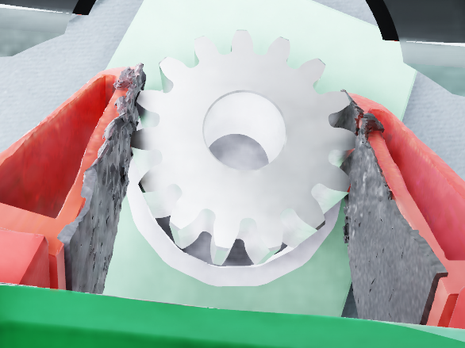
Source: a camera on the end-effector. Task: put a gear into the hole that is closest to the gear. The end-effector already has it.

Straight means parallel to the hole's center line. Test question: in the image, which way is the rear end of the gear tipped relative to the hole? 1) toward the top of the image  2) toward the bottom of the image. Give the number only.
1
